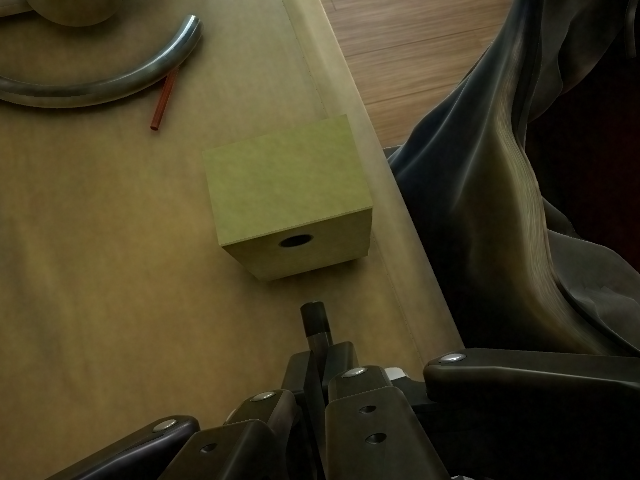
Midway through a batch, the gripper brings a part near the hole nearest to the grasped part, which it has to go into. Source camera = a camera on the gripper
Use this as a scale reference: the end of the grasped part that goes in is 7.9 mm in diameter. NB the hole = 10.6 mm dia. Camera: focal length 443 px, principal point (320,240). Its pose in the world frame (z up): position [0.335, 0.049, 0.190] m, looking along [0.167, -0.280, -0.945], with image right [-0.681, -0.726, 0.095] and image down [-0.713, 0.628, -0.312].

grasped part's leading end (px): (311,303)
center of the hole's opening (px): (296,241)
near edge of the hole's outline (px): (294,236)
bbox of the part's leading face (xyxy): [298, 299, 323, 306]
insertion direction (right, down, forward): [-0.23, -0.93, 0.28]
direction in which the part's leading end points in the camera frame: [-0.24, -0.92, 0.32]
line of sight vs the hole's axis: 73°
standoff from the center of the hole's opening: 21.1 mm
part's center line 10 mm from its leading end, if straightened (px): (318,334)
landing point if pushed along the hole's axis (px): (296,241)

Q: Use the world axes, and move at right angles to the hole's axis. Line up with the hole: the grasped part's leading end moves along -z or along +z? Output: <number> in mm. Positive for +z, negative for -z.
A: 0.4

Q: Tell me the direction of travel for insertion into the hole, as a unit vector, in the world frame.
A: [0.87, -0.49, 0.00]

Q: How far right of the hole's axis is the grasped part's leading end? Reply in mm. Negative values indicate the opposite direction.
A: 0.1

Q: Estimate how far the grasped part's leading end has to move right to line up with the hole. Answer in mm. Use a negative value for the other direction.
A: -0.1

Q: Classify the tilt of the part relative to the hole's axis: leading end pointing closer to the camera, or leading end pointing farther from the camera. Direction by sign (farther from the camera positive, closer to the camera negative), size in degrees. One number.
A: 2
